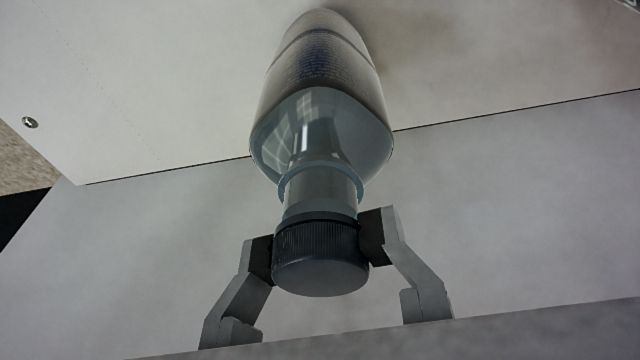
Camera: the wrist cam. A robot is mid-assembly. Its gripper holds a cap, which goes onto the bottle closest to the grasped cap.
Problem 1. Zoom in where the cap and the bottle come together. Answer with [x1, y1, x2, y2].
[220, 160, 380, 320]
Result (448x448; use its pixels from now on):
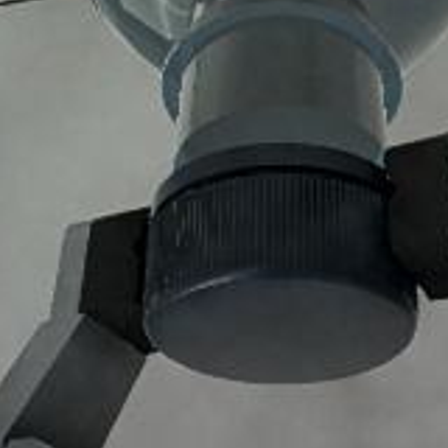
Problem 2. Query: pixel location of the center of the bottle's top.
[281, 176]
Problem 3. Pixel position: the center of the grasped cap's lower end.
[281, 216]
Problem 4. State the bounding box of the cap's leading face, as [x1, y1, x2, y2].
[151, 143, 411, 274]
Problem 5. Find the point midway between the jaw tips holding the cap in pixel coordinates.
[282, 187]
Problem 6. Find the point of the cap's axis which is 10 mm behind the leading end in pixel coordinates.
[281, 277]
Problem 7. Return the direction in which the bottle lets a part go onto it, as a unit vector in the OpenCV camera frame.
[0.00, -0.72, 0.70]
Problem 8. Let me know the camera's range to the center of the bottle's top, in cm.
13.8 cm
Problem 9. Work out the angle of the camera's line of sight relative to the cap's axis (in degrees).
60
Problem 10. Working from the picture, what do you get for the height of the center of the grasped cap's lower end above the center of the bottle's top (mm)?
3.5
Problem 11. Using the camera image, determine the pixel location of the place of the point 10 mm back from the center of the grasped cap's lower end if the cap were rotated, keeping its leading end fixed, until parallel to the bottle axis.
[281, 274]
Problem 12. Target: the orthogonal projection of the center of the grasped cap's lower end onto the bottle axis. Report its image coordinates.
[281, 196]
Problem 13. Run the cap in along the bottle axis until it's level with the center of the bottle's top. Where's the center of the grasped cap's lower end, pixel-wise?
[281, 196]
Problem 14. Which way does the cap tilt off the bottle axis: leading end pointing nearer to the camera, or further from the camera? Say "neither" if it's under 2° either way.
Nearer
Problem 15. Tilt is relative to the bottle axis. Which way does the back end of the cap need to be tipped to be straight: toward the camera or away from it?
The back end needs to be tipped toward the camera.
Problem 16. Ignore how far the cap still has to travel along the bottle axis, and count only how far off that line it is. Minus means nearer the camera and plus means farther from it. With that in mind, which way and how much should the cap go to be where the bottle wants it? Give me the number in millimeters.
-5.1 mm
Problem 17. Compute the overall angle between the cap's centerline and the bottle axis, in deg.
4
